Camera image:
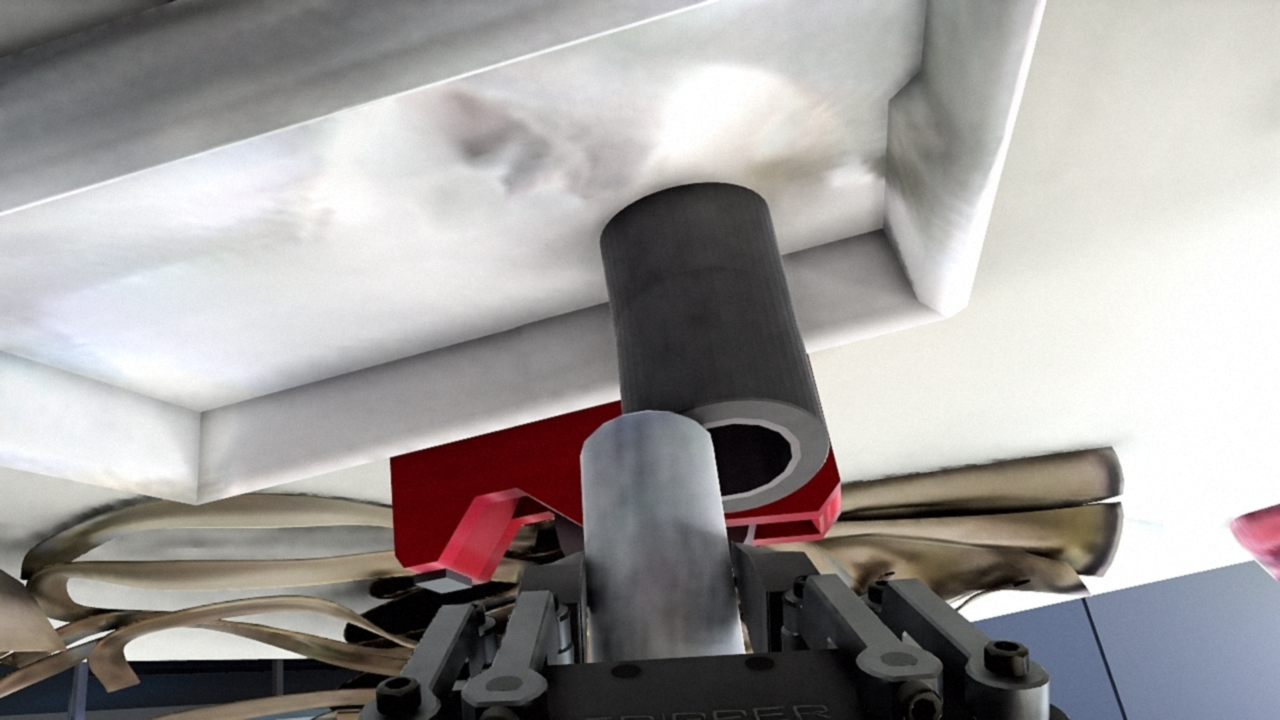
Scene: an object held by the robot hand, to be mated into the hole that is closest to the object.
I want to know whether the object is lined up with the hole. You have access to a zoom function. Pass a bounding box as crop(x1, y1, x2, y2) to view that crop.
crop(420, 210, 930, 720)
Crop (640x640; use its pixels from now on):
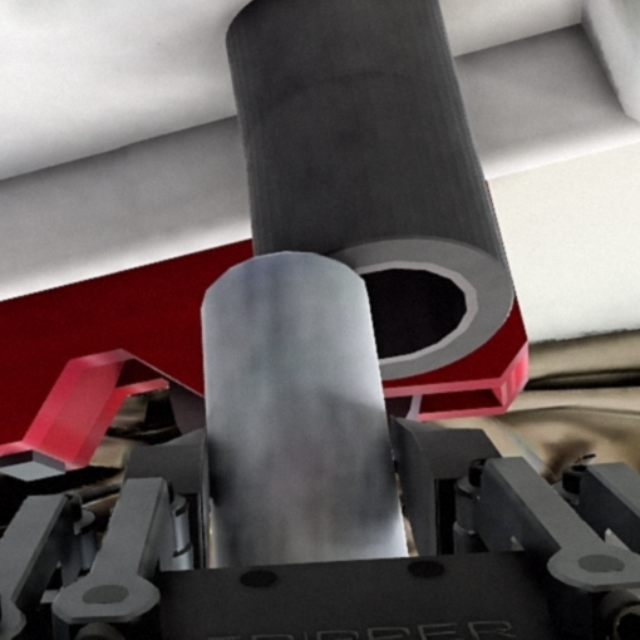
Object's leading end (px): (284, 294)
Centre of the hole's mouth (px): (387, 316)
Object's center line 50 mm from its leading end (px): (306, 515)
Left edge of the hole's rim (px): (307, 327)
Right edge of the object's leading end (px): (363, 283)
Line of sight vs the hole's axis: 57°
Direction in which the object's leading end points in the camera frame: [-0.08, -0.78, 0.62]
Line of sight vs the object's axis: 57°
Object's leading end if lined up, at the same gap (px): (388, 324)
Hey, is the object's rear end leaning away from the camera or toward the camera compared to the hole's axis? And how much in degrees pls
Away, 1°
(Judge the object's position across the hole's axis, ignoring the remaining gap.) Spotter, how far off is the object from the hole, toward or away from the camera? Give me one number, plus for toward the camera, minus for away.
+17.6 mm
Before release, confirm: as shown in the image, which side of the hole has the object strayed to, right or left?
Left
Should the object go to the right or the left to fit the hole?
It should go to the right.
